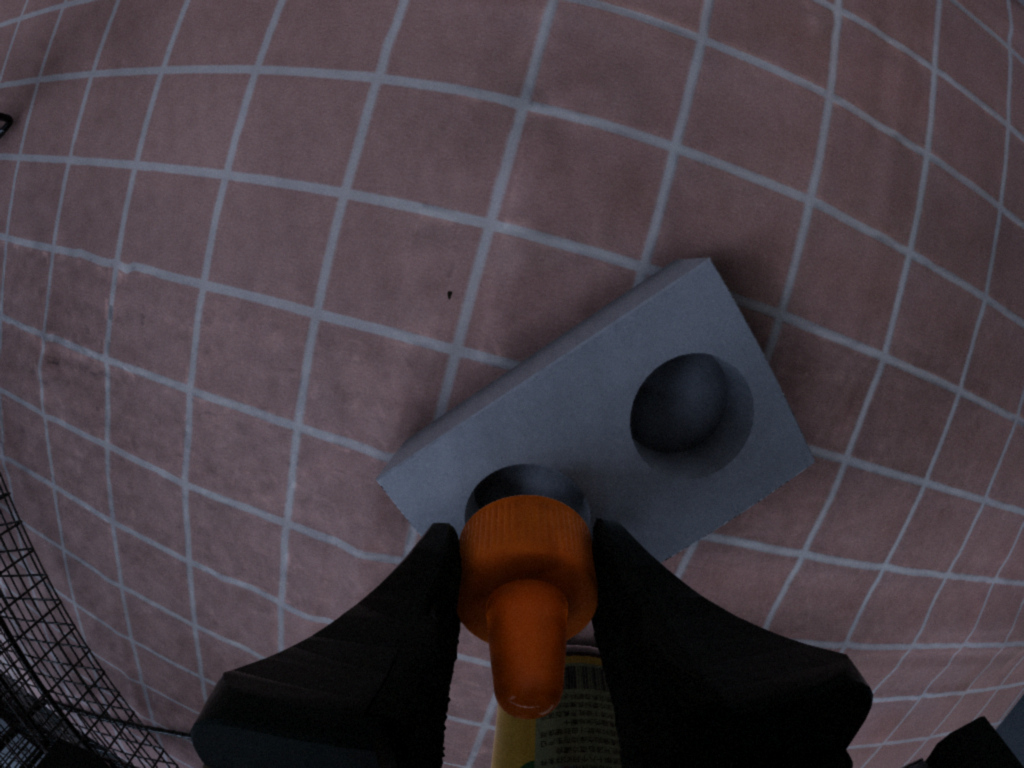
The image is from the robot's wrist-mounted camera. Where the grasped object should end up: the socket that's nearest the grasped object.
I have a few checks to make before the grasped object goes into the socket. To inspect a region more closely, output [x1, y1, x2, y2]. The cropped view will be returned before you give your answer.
[360, 290, 810, 740]
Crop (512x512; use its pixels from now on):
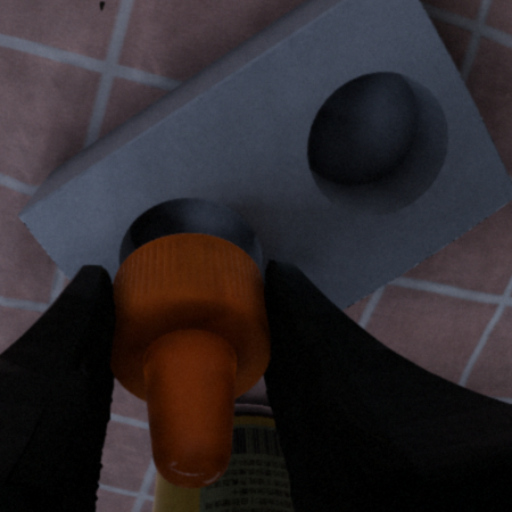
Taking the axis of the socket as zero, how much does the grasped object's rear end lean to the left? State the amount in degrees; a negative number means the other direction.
-4
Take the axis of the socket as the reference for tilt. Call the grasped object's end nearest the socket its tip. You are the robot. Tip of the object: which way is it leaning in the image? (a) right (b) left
b
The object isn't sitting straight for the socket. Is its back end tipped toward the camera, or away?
Away
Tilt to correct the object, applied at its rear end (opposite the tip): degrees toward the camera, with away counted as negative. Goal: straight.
7°
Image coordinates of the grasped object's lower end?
[188, 294]
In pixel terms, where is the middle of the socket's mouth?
[190, 264]
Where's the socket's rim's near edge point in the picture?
[194, 197]
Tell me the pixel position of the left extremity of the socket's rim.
[118, 259]
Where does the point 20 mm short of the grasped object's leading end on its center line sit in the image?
[190, 362]
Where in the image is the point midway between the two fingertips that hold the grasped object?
[188, 301]
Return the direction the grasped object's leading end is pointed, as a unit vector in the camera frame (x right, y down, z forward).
[0.00, -0.34, 0.94]
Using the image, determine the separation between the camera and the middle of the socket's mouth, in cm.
13.4 cm
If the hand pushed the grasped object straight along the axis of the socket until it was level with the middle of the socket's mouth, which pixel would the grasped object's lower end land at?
[190, 263]
